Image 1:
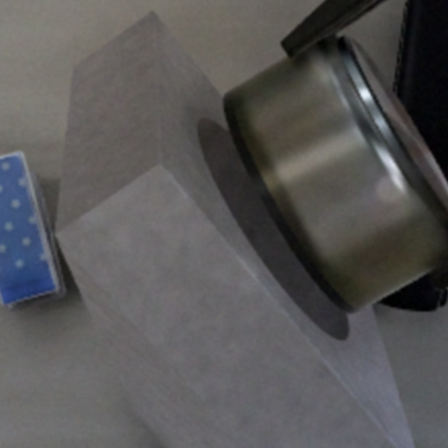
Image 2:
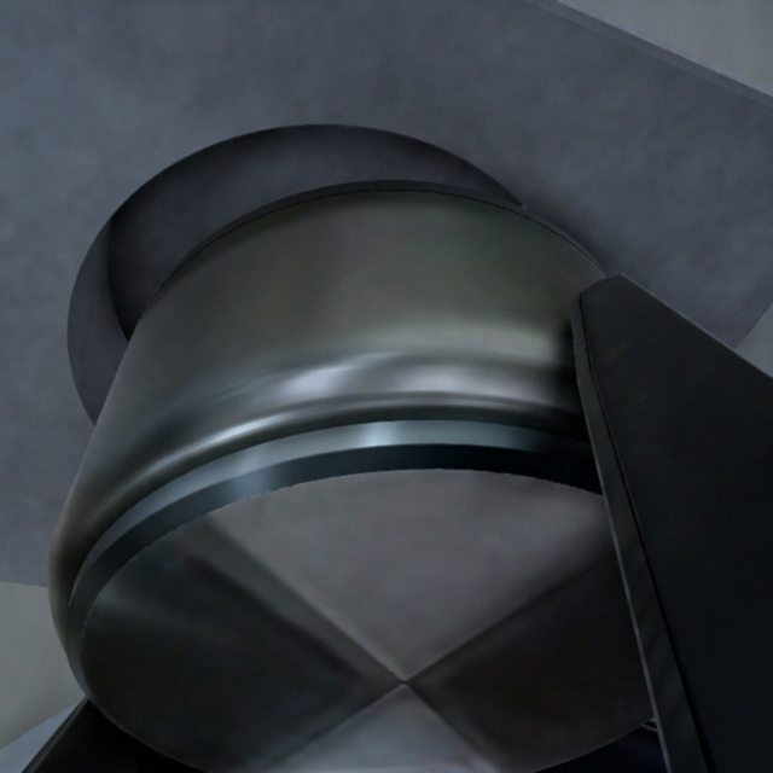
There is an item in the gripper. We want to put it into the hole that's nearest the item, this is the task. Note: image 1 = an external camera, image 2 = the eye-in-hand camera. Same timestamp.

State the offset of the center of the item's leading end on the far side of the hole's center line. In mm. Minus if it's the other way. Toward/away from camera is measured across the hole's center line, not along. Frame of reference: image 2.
3.4
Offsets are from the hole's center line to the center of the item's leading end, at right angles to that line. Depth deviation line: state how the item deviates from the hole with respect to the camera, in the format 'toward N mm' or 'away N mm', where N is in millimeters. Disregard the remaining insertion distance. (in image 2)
away 3.4 mm
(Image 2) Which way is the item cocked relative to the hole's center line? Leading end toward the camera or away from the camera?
Toward
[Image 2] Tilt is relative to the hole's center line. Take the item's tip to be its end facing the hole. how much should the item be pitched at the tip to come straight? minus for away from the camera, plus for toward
-3°
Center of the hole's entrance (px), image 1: (274, 226)
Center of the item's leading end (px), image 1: (290, 201)
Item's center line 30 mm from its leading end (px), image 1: (383, 147)
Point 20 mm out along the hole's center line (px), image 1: (334, 186)
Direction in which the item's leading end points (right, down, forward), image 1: [-0.84, 0.51, 0.19]
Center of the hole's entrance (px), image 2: (330, 377)
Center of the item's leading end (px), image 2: (385, 418)
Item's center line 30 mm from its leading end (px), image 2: (399, 608)
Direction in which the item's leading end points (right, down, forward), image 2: [-0.05, -0.65, 0.76]
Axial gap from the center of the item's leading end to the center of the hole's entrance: 6.4 mm
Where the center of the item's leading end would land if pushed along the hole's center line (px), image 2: (381, 390)
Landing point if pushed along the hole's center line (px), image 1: (272, 213)
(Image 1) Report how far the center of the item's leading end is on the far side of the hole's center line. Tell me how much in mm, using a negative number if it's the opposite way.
7.4
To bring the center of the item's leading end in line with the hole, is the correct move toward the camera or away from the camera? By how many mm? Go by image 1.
Toward, 7.4 mm
